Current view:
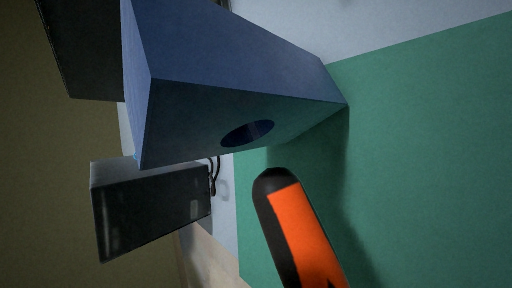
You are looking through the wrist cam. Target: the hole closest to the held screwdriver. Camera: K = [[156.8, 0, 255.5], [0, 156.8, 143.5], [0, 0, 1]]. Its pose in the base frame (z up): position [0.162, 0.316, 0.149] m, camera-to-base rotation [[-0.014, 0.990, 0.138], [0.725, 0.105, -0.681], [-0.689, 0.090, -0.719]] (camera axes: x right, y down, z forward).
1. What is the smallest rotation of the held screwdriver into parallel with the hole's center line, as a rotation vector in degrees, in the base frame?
[-1, 2, -2]
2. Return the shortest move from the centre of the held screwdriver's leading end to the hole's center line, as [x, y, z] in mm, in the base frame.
[1.0, -1.5, 2.2]
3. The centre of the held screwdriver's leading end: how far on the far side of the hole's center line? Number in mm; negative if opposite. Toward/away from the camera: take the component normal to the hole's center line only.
0
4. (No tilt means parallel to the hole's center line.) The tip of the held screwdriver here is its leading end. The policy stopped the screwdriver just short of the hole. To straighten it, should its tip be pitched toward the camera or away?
Its tip should be pitched toward the camera.
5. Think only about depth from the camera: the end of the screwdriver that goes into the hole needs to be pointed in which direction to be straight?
Toward the camera
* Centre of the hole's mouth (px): (248, 134)
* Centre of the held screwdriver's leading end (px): (266, 168)
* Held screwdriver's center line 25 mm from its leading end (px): (285, 210)
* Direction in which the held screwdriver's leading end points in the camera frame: [-0.37, -0.88, 0.30]
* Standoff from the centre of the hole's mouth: 23 mm
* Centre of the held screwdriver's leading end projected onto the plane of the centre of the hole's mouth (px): (252, 133)
